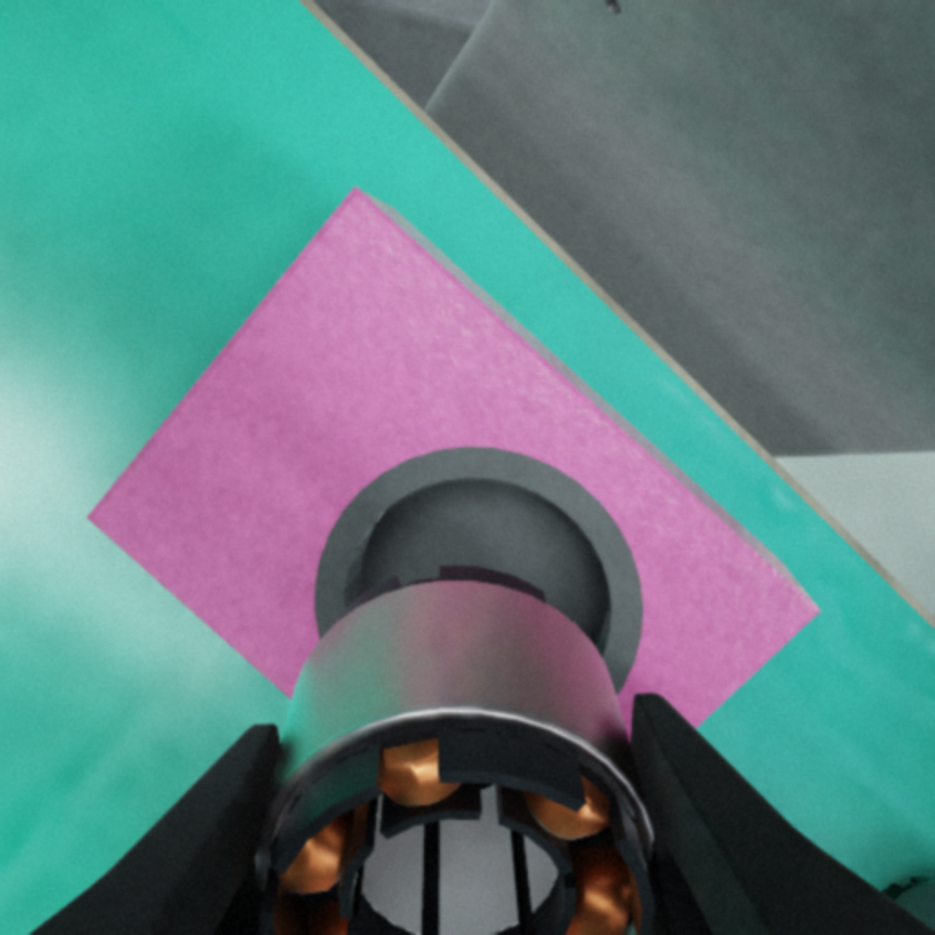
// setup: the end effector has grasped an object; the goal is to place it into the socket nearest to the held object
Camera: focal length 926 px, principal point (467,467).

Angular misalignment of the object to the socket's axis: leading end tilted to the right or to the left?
left
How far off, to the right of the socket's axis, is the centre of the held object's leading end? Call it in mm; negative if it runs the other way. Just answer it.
1
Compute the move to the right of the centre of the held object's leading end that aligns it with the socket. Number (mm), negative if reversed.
-1
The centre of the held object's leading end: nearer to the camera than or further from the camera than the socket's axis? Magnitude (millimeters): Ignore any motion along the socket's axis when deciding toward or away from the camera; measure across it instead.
0 mm
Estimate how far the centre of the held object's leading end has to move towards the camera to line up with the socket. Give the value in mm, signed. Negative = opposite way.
0
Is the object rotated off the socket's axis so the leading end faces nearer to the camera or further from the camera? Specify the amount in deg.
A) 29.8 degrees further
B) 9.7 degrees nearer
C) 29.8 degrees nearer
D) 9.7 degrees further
B
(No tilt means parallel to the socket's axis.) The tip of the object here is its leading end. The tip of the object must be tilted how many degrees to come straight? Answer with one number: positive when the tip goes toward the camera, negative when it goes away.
-9.7°
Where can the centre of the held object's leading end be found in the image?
(453,690)
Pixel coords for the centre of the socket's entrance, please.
(475,610)
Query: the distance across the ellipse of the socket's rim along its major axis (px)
269
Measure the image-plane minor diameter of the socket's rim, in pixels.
254
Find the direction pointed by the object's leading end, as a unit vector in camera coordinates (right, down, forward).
[-0.02, -0.38, 0.93]
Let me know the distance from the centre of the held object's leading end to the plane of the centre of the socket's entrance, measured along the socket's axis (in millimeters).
35
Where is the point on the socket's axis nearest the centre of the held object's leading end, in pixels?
(448,686)
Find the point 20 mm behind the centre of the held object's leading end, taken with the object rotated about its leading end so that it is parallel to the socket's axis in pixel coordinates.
(432,755)
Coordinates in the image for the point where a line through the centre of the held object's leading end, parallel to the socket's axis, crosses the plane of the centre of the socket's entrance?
(479,612)
